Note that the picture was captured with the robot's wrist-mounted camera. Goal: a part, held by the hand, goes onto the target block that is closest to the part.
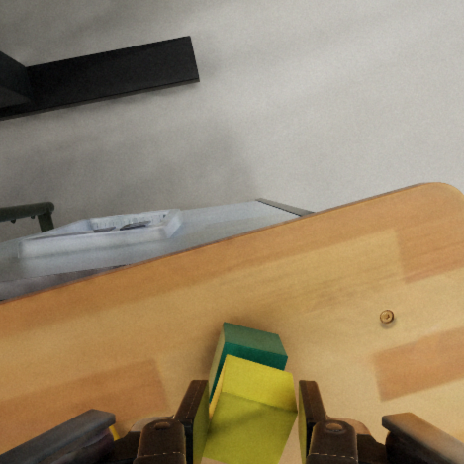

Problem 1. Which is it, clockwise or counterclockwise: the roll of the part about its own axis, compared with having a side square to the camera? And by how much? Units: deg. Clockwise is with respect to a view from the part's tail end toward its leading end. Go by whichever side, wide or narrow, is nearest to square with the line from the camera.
15° clockwise
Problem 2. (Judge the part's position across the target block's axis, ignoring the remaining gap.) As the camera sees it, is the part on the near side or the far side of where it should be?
the far side
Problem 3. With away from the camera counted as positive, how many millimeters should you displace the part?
-3.1 mm
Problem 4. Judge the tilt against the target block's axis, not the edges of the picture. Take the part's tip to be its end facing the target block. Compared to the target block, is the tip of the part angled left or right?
Right.
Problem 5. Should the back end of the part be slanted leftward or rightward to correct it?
It should be slanted rightward.
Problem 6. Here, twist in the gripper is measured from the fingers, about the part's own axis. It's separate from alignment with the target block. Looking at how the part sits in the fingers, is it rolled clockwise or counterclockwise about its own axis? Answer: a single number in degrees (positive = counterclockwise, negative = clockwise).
-18
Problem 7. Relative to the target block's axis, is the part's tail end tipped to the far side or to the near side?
Far side
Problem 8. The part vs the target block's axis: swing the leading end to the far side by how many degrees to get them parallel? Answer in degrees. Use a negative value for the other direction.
+3
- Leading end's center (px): [249, 392]
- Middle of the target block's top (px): [248, 380]
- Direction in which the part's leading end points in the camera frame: [0.02, -0.24, 0.97]
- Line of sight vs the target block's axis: 26°
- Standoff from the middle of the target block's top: 5.3 mm
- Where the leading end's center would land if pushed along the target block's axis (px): [248, 386]
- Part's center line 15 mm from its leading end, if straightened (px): [252, 410]
